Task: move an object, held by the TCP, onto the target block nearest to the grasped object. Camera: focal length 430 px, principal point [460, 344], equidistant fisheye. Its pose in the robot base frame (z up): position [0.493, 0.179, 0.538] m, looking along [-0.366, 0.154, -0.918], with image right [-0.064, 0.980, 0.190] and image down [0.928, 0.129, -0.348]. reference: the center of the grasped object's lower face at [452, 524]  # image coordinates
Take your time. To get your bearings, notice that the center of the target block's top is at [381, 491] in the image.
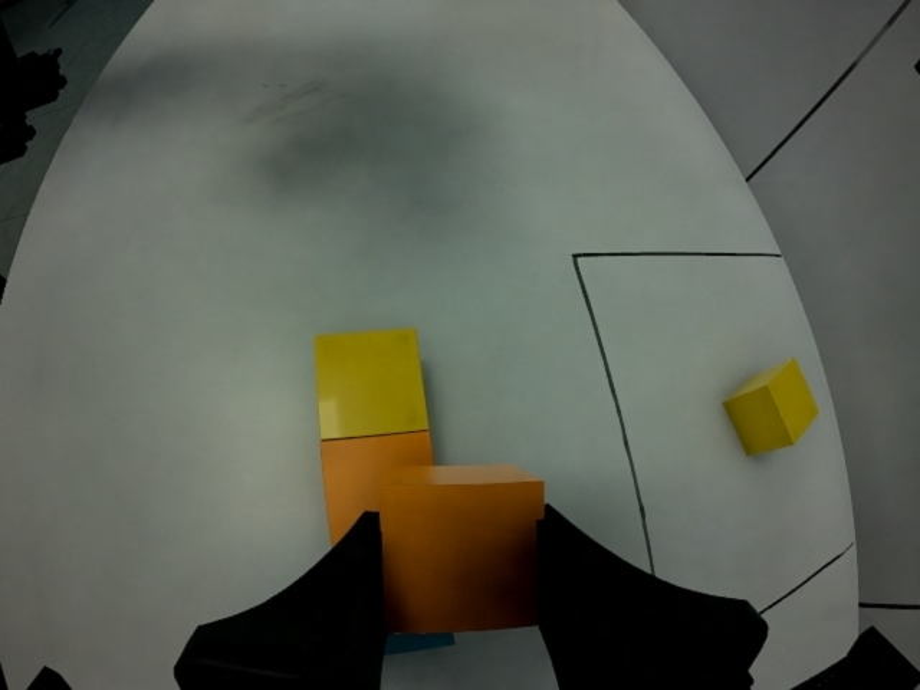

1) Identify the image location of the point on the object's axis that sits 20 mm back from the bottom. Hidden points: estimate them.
[457, 540]
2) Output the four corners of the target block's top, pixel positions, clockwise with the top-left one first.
[318, 440], [430, 429], [446, 540], [332, 554]
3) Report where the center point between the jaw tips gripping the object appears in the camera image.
[458, 533]
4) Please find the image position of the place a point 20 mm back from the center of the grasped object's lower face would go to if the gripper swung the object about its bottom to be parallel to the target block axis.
[464, 527]
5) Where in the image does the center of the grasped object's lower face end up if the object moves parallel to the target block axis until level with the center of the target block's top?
[447, 522]
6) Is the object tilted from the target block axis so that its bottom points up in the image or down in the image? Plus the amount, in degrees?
up, 11°
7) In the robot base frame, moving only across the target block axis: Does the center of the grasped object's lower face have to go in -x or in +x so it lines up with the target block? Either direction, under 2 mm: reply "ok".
-x
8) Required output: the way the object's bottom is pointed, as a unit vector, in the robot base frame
[-0.20, 0.09, -0.98]
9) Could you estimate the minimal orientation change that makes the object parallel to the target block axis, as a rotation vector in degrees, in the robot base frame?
[-5, -11, 0]
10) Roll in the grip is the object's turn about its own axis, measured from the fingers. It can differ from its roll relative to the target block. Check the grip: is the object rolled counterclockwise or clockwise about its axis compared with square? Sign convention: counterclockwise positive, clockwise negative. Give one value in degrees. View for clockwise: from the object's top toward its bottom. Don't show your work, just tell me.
0
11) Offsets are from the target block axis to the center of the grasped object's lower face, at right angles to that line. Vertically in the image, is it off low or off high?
Low
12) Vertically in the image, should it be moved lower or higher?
Higher
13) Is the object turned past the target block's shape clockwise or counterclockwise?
clockwise
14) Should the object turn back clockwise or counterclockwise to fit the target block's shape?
counterclockwise
